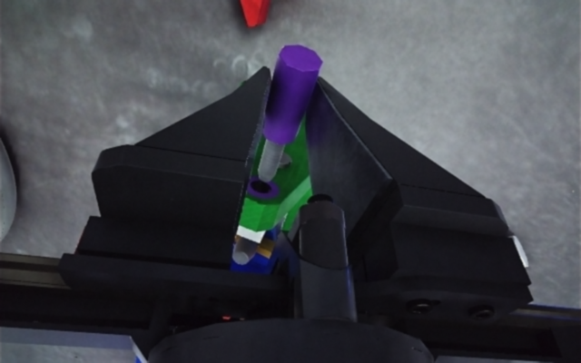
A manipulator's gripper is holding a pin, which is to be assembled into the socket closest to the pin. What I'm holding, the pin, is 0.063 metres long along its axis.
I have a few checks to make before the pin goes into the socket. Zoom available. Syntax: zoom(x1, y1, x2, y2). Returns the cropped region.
zoom(210, 90, 330, 210)
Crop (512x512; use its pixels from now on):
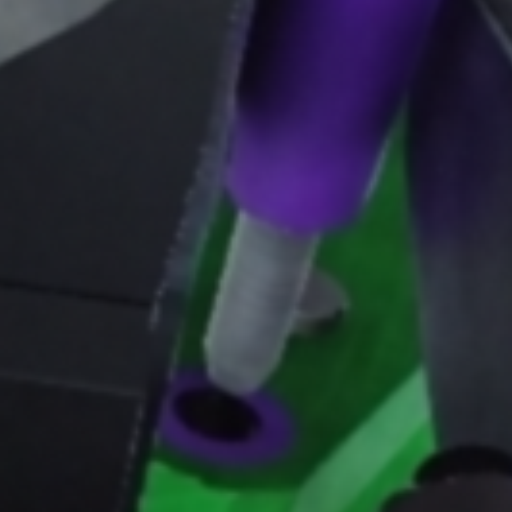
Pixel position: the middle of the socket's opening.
x=217, y=415
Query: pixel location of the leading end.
x=235, y=373
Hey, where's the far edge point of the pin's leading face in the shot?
x=241, y=350
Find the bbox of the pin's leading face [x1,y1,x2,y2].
[204, 349, 265, 398]
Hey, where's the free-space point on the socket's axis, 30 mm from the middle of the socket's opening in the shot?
x=283, y=172
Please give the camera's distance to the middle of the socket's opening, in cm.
17.6 cm
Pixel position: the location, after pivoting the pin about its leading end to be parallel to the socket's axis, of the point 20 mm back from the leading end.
x=281, y=206
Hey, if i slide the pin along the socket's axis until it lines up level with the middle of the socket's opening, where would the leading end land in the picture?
x=218, y=434
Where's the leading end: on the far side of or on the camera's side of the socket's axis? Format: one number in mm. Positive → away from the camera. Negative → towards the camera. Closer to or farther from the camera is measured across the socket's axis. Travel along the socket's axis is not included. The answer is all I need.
-3.7
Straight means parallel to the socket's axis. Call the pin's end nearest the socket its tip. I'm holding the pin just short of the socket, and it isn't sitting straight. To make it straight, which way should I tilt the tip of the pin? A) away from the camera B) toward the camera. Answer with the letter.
B
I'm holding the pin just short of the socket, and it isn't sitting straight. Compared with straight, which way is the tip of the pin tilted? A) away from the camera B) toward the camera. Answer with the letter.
A
